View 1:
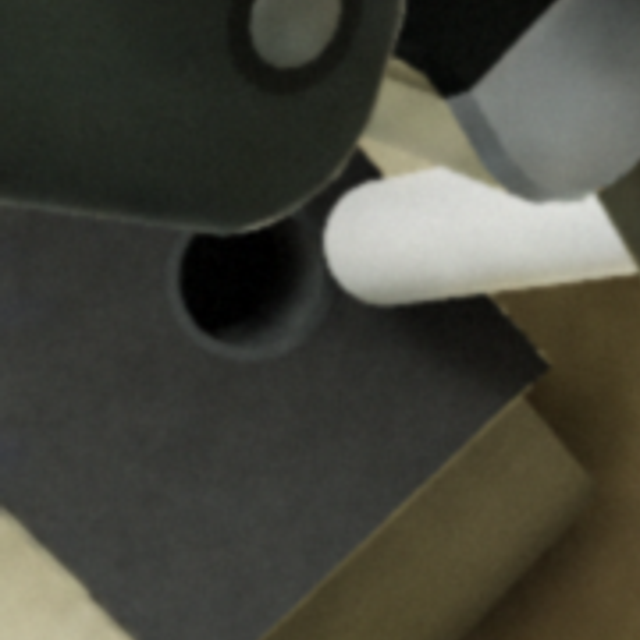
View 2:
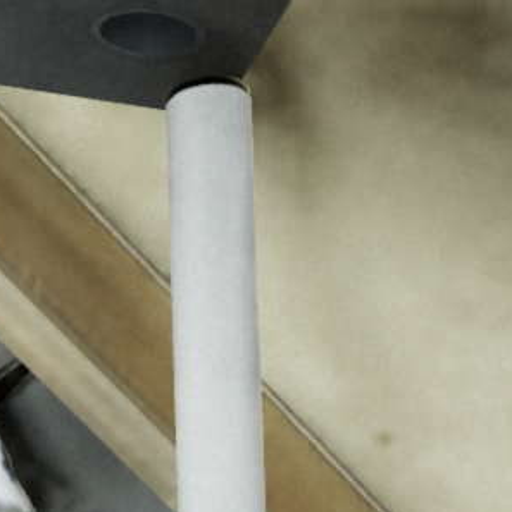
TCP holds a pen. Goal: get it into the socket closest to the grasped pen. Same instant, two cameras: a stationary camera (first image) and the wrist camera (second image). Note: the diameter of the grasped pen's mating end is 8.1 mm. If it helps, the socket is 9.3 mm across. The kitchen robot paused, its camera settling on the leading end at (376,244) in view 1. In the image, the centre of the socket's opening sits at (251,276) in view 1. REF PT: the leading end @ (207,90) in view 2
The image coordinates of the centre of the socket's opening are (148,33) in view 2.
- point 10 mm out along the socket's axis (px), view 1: (292,290)
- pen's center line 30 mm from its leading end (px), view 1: (571,210)
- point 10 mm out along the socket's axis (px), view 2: (133,134)
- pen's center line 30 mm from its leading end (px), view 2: (217,390)
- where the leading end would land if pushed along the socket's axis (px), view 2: (212,57)
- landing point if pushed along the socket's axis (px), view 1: (362,240)
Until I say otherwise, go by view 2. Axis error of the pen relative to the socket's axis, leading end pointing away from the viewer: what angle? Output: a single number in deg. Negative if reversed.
1
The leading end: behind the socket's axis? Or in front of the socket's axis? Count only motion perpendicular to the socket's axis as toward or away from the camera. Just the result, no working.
behind
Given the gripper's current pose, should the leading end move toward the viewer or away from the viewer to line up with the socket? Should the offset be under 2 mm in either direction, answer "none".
toward
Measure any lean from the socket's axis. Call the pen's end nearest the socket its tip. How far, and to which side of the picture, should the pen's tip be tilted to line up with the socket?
10° to the right
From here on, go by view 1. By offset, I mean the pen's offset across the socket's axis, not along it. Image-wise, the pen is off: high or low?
High
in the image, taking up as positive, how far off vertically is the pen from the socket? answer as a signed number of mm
+4.4 mm
